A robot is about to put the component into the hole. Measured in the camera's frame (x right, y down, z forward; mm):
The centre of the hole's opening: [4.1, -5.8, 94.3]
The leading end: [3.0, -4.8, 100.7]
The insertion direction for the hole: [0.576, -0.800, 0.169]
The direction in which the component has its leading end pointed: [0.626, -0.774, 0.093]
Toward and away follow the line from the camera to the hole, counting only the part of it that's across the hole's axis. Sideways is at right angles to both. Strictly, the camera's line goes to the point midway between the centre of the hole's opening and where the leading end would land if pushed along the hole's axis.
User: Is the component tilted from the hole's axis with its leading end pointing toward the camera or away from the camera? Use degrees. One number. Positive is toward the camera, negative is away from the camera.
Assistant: 4

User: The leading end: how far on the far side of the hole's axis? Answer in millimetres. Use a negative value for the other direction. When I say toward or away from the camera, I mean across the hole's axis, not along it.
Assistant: 6.6

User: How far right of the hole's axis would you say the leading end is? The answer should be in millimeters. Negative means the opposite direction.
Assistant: -0.3

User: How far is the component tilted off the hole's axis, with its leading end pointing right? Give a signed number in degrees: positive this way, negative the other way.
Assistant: 3
